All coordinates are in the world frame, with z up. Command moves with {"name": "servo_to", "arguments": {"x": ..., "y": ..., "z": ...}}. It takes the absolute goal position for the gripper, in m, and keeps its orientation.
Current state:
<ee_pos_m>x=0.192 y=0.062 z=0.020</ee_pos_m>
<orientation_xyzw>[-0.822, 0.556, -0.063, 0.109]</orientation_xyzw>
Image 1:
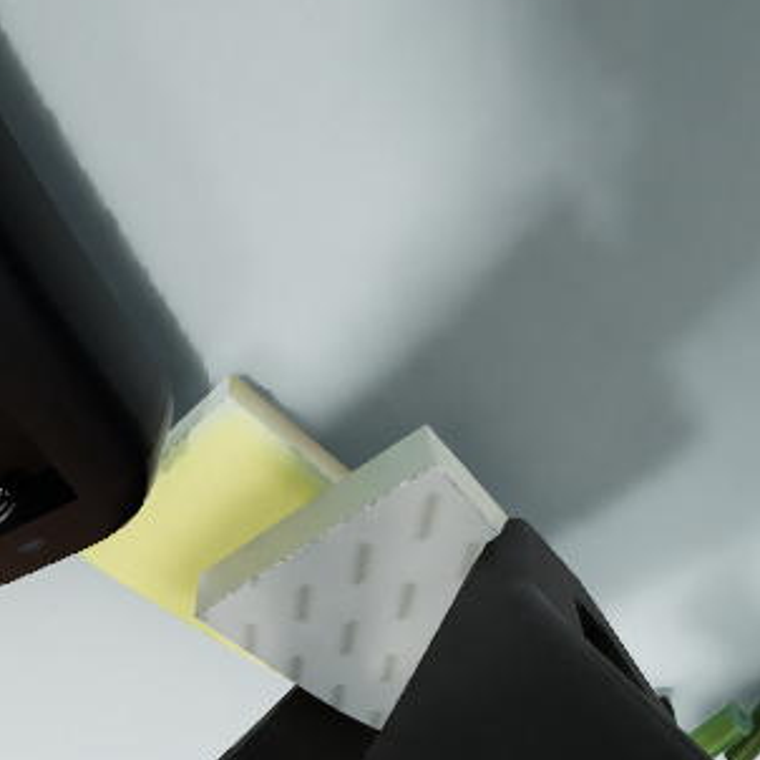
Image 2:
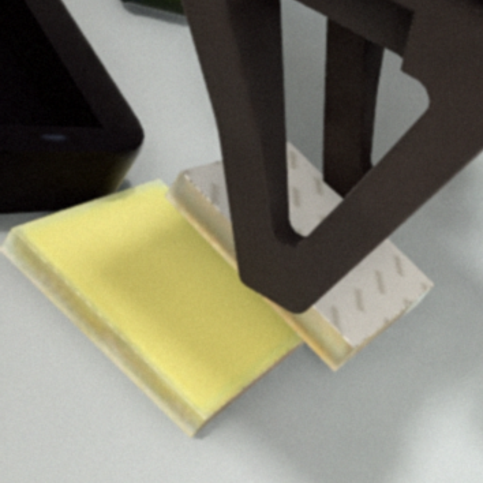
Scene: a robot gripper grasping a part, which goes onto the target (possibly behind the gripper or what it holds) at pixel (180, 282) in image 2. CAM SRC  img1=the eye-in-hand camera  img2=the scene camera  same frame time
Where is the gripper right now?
x=0.192 y=0.062 z=0.020

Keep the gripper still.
{"name": "servo_to", "arguments": {"x": 0.192, "y": 0.062, "z": 0.020}}

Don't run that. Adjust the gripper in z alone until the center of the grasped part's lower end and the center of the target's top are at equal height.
{"name": "servo_to", "arguments": {"x": 0.192, "y": 0.062, "z": 0.008}}
